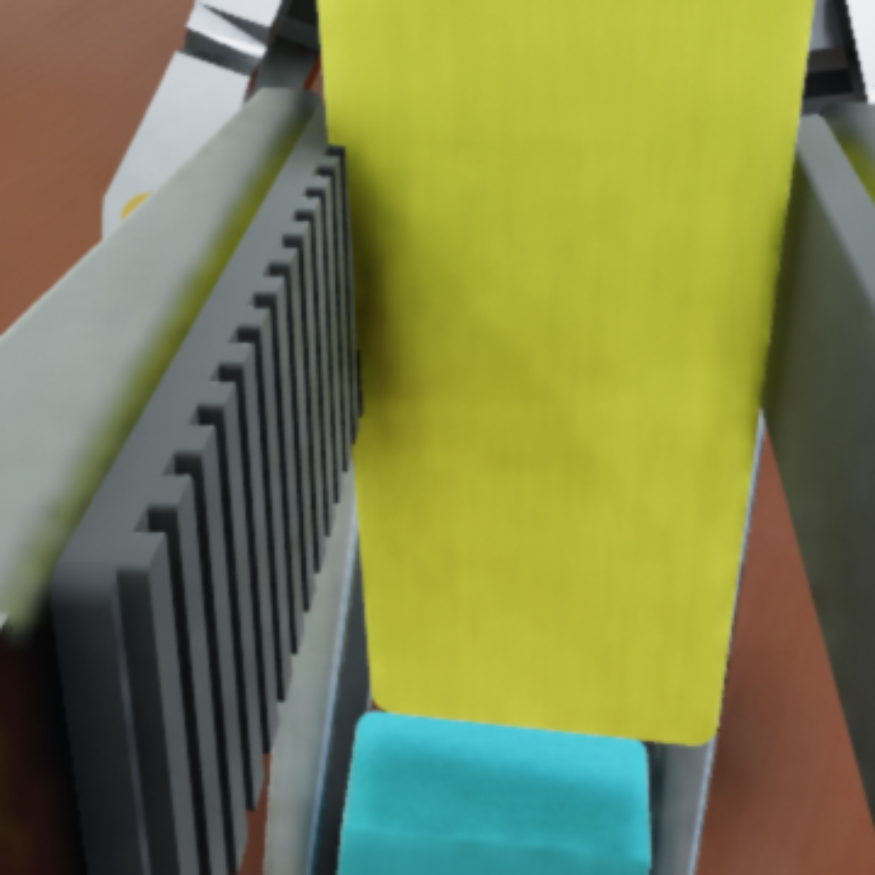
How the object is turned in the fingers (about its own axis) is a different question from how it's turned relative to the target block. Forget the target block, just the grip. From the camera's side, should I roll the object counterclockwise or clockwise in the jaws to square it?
counterclockwise

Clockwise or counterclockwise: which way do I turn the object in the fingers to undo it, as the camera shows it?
counterclockwise

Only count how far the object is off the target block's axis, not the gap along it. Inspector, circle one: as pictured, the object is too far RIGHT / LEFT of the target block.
Right

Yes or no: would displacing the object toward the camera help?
No

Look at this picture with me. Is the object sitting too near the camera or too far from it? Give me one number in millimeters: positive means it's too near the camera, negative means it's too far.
+2 mm

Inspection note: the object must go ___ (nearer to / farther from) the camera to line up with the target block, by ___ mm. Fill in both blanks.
Farther from, 2 mm

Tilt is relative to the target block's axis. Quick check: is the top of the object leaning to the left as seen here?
Yes.

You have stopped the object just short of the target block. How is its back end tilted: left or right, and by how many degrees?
Left, 7°

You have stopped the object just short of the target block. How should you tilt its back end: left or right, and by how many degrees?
Right, 7°

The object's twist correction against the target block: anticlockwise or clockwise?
The twist correction is anticlockwise.

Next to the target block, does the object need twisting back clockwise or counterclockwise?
counterclockwise

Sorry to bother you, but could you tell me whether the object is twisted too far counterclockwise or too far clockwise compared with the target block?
Clockwise
